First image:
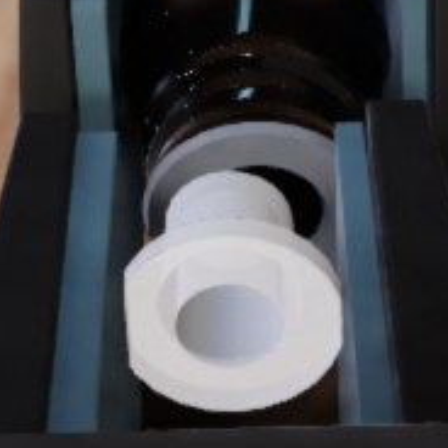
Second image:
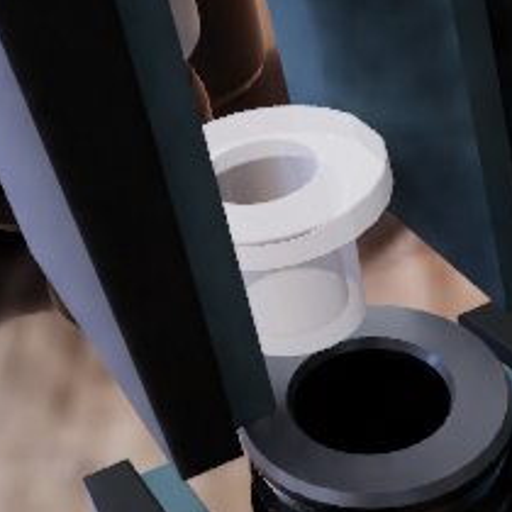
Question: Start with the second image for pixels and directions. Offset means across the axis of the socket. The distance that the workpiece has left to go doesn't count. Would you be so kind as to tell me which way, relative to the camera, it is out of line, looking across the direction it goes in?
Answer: Away from the camera
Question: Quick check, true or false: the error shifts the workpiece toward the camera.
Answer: False
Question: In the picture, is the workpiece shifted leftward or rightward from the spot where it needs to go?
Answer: It's shifted leftward.
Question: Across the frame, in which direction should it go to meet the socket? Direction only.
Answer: right
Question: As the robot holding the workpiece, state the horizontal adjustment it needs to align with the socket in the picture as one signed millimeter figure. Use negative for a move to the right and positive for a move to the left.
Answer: -4 mm
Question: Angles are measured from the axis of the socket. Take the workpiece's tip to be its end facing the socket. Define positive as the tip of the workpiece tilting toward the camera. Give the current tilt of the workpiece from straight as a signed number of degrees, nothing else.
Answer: 4
